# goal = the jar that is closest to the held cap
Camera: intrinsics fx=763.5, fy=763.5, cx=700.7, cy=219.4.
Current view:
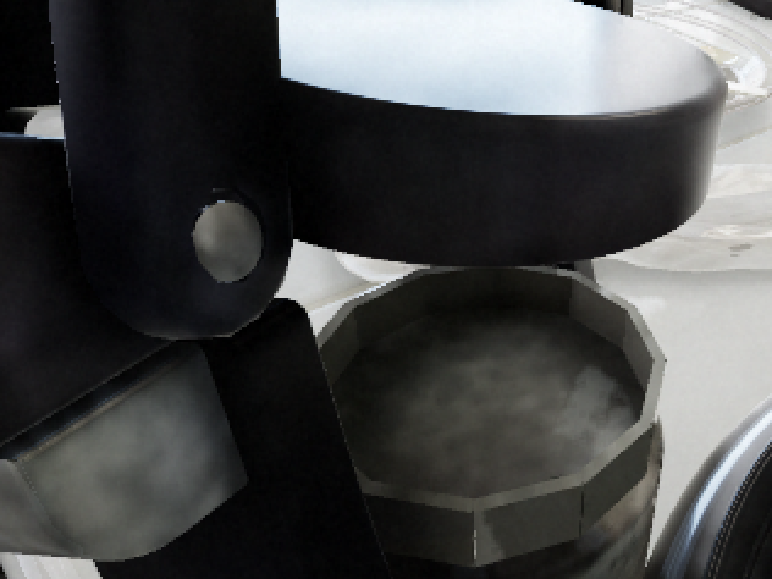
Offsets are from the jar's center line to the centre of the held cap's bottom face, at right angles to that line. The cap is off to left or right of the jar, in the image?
Left
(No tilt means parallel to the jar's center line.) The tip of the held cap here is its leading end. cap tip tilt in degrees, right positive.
-3
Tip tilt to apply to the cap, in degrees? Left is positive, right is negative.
-3°
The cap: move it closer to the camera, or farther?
Closer
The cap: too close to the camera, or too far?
Too far
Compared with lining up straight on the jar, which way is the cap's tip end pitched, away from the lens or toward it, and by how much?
Toward the lens, 5°
